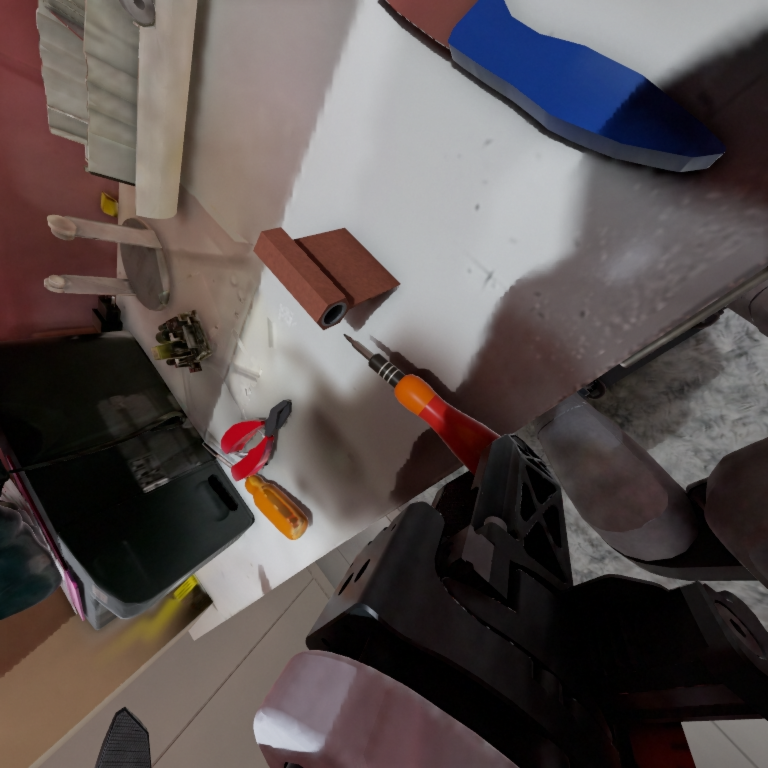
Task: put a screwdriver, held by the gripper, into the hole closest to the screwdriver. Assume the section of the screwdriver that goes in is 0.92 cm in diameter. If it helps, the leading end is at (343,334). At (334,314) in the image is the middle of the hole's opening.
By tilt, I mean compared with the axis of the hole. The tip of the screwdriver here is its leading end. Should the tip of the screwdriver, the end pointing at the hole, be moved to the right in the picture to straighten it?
Yes
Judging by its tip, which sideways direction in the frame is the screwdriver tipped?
Left
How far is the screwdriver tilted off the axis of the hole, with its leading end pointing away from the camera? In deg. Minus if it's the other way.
2
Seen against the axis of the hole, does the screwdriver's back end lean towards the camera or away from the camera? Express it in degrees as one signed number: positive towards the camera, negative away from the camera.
2
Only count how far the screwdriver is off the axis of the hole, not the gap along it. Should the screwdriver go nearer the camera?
Yes
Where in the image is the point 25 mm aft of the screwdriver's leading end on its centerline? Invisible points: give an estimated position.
(376,362)
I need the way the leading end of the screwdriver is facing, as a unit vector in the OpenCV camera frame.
[-0.74, -0.64, 0.21]
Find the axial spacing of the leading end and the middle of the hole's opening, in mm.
7
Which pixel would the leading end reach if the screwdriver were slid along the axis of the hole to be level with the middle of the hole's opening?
(335,325)
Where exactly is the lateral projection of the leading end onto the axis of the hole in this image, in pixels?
(342,324)
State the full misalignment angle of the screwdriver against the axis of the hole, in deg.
8
